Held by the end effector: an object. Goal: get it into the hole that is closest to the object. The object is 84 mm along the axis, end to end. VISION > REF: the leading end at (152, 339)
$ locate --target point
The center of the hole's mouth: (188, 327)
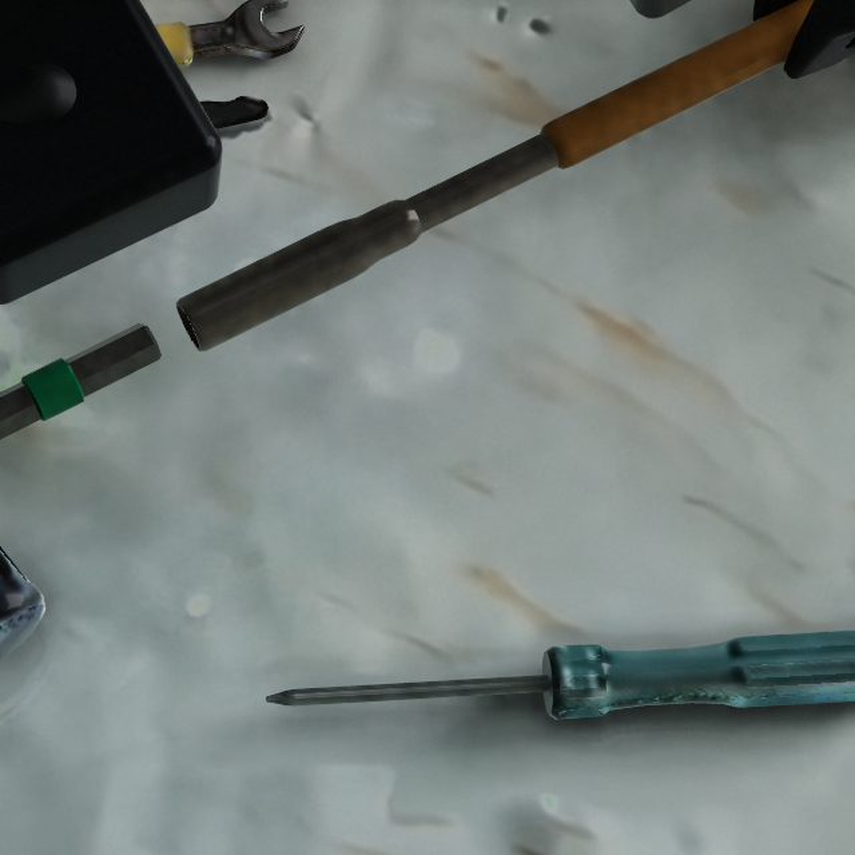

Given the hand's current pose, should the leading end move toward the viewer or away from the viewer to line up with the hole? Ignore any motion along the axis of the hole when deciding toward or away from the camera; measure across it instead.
toward
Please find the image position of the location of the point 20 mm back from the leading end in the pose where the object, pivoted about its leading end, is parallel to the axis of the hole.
(67, 381)
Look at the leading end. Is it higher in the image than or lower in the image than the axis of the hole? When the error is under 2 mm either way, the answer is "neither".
neither
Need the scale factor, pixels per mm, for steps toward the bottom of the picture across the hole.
4.8
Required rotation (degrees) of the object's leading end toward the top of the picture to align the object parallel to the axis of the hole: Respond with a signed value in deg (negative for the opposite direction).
0
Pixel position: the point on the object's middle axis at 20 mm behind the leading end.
(67, 382)
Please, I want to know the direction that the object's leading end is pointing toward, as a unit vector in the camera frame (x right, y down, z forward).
[0.86, -0.45, 0.23]
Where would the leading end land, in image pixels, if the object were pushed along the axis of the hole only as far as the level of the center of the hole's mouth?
(183, 324)
